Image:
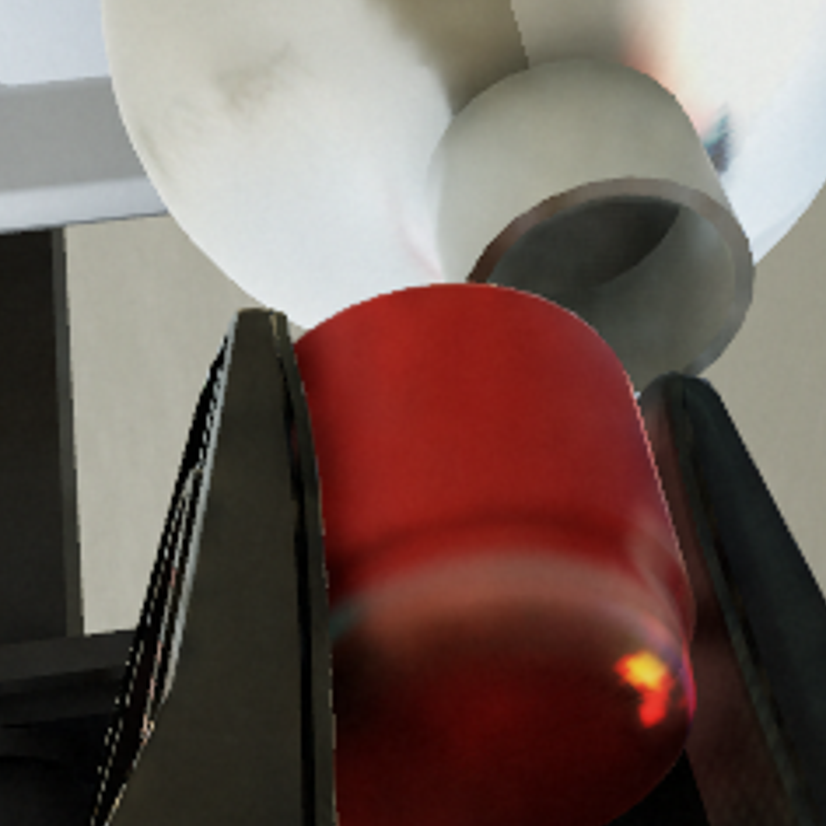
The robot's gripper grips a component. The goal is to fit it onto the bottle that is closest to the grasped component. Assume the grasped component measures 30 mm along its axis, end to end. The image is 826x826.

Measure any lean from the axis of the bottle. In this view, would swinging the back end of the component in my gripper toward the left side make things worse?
Yes

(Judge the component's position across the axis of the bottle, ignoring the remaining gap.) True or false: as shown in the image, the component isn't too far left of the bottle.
False
